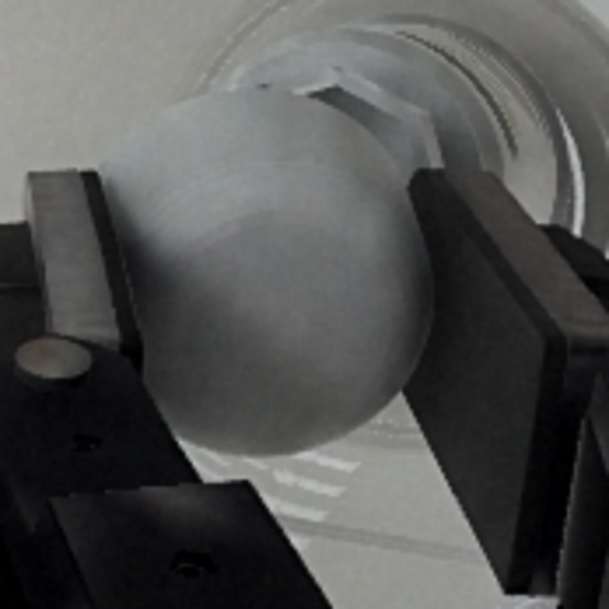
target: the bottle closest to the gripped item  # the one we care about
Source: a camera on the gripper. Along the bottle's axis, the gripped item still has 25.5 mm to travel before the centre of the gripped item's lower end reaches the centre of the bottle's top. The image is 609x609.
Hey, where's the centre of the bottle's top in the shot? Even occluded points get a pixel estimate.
(313, 190)
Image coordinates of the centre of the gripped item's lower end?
(241, 251)
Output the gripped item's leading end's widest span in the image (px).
349 px
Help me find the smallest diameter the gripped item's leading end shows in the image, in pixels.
310 px
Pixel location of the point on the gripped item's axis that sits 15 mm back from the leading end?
(272, 323)
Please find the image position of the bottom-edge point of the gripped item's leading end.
(229, 403)
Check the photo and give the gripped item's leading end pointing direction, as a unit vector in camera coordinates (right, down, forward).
[0.01, -0.36, 0.93]
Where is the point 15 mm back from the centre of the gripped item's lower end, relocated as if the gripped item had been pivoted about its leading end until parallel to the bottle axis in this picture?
(203, 262)
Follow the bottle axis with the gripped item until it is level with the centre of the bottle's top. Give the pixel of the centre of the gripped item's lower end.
(293, 236)
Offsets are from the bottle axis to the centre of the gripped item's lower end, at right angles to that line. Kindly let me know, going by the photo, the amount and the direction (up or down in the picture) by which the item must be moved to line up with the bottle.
Up, 4.8 mm
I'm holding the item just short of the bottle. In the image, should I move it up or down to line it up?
up
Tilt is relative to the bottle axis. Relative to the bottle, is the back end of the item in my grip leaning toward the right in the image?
Yes
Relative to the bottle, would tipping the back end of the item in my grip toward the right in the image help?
No
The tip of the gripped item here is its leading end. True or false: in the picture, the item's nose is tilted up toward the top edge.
True
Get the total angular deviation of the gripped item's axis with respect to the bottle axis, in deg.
30 deg
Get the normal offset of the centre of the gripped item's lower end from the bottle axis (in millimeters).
5.3 mm
